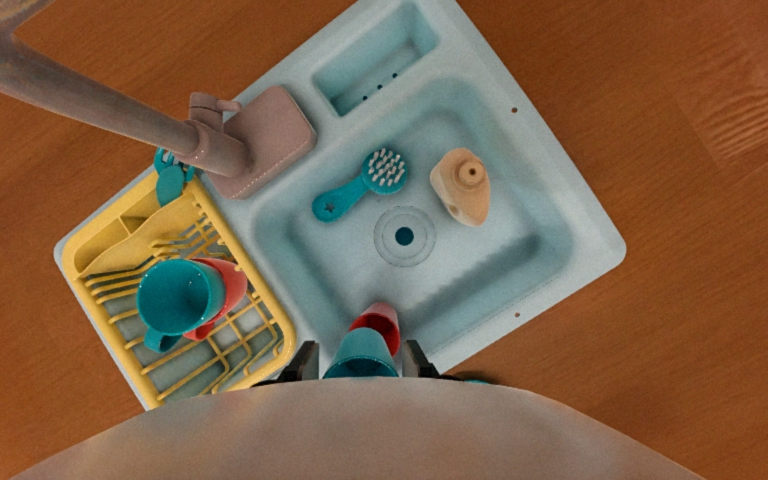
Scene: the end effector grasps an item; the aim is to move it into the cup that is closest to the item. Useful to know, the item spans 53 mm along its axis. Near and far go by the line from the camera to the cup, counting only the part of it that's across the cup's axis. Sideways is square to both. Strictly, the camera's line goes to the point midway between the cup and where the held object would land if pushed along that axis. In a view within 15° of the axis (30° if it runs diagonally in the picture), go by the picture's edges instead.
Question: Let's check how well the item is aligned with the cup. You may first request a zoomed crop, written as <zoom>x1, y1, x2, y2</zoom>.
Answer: <zoom>320, 270, 450, 400</zoom>
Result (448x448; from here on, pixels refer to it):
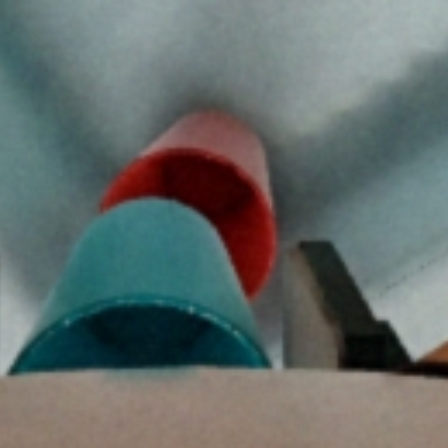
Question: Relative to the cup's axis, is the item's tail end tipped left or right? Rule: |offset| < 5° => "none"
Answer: Right
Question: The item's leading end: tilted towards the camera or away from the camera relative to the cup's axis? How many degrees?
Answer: 3° away
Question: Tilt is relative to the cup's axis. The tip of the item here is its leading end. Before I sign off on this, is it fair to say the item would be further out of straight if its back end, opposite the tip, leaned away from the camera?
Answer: No
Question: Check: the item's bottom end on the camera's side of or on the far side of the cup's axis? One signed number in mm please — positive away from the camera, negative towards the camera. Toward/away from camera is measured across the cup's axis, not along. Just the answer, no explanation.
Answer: -5.6
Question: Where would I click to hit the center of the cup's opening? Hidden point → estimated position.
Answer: [185, 237]
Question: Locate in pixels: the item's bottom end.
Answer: [149, 277]
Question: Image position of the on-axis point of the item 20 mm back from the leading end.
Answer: [147, 327]
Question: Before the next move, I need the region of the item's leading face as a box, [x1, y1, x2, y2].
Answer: [68, 197, 230, 356]
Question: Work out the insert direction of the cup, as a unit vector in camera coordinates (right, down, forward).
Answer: [0.10, -0.04, 0.99]
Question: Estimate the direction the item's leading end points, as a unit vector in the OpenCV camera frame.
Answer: [-0.05, -0.04, 1.00]
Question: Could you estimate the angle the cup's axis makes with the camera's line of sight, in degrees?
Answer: 23
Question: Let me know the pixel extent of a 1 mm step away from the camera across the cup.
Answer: 4.2
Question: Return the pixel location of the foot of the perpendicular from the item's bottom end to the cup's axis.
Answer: [158, 311]
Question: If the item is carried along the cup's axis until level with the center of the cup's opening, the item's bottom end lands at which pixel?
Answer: [177, 209]
